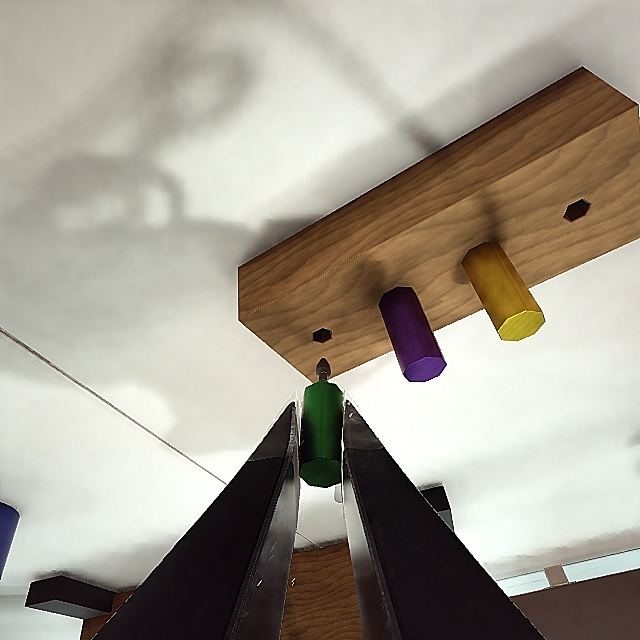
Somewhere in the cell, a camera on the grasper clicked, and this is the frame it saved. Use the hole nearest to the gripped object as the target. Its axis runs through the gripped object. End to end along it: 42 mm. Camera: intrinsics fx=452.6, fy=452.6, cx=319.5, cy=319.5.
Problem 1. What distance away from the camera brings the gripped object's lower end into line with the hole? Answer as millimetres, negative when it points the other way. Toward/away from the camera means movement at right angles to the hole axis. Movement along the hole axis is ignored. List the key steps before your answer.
Leading end at (323,359), hole at (322,336)
Gap along the axis ≈ 6.1 mm
Pushed straight in, it lands at (320,344)
Its miss has a component of 7.7 px further from the camera
Scale that way ≈ 2.02 px/mm
Offset = 7.7 / 2.02 = 3.8 mm
Final answer: -3.8
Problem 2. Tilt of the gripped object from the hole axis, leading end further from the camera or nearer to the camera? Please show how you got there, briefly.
If it were straight, the gripped object would be seen about 53° from end-on
It's seen about 39° from end-on
Its tail end leans 53 - 39 = 14° nearer to the camera, so its leading end points further from the camera
Final answer: further
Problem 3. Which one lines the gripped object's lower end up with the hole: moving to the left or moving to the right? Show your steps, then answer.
Leading end at (323,359), hole at (322,336)
Gap along the axis ≈ 6.1 mm
Pushed straight in, it lands at (320,344)
Its miss has a component of 3.2 px to the left
Scale that way ≈ 3.16 px/mm
Offset = 3.2 / 3.16 = 1.0 mm
Final answer: right
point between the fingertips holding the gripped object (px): (323,406)
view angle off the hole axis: 50°
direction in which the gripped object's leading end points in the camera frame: [0.01, -0.56, 0.83]
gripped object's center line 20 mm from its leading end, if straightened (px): (332,415)
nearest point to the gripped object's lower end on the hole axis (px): (325,351)
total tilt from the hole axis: 15°
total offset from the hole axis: 3.9 mm
